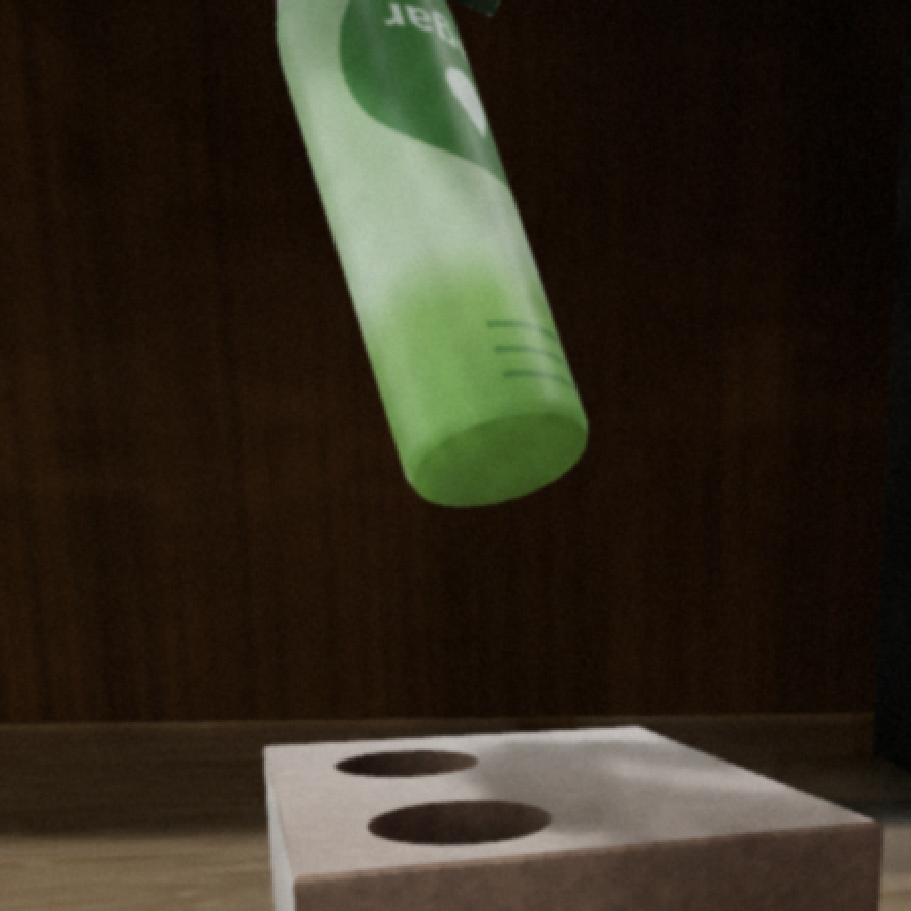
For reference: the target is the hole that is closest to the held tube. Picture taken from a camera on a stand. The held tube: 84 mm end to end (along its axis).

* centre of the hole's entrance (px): [462, 820]
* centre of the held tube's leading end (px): [503, 468]
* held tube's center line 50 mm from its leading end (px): [366, 45]
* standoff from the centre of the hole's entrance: 38.3 mm
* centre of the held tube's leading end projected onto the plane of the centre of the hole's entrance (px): [511, 834]
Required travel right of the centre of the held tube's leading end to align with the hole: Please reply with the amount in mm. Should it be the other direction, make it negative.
-5.4
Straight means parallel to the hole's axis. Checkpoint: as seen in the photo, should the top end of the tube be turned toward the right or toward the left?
right
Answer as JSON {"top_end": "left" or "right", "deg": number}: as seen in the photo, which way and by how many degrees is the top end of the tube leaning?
{"top_end": "left", "deg": 15}
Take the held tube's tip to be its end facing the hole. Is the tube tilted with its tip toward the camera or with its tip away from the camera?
It's tilted 21° with its tip toward the camera.
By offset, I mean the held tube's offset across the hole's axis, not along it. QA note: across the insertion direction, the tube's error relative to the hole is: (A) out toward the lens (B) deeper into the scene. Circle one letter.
A
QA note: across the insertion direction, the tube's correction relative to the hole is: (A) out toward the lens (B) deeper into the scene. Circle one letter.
B
